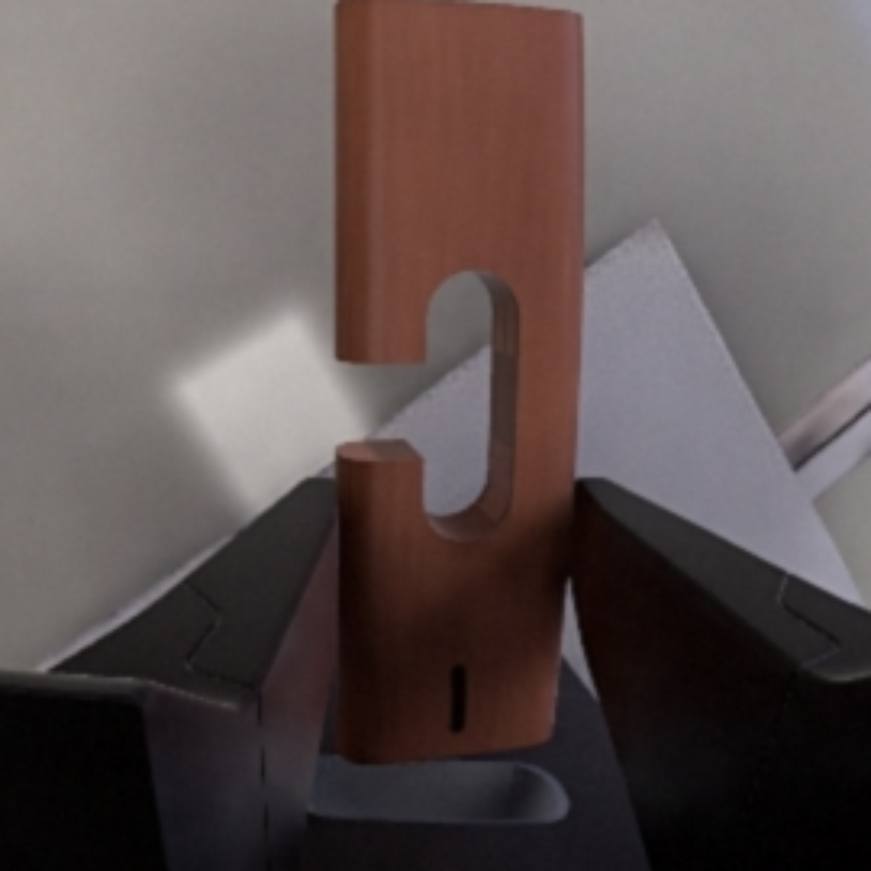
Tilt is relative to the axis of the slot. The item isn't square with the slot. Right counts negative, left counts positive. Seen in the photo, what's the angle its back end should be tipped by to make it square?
-5°
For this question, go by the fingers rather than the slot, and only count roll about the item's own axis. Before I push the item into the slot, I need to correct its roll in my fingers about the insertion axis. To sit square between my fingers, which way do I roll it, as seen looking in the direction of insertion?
Clockwise
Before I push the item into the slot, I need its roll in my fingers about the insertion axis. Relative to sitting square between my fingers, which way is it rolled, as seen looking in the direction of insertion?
Counterclockwise
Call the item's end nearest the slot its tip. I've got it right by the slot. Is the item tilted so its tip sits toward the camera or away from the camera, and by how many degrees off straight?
Tip away from the camera, 6°
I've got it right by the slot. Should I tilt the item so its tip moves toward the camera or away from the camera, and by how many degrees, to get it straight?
Tip toward the camera, 6°
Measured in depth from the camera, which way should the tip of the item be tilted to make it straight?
Toward the camera
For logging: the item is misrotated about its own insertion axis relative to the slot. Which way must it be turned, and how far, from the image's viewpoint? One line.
clockwise 6 degrees
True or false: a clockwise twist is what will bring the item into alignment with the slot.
True
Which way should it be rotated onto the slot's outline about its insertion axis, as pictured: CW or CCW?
CW
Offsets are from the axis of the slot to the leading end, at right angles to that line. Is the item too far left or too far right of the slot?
right
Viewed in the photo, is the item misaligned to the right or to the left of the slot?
Right
